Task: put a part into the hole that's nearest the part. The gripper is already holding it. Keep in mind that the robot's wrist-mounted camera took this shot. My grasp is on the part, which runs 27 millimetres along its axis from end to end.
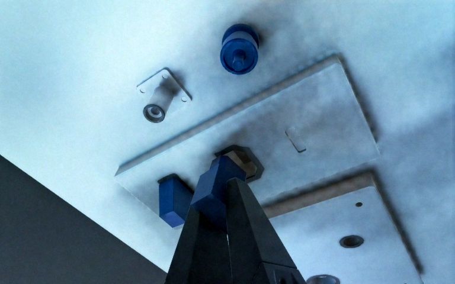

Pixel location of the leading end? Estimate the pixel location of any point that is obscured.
x=230, y=168
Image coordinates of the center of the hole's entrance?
x=242, y=164
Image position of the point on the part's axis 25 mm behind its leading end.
x=220, y=211
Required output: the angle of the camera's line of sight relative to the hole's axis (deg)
43°
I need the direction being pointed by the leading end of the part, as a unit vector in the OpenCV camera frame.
[0.16, -0.60, 0.79]
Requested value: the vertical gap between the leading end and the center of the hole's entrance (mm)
3 mm
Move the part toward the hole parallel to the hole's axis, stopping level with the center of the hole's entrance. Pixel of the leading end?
x=231, y=163
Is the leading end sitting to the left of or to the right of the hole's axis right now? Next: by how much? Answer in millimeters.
Left, 5 mm
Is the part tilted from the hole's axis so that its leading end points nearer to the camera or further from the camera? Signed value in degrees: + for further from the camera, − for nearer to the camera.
1
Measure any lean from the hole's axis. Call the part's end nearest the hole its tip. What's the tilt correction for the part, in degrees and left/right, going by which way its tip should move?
5° left
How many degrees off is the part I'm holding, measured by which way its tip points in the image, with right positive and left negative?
5°
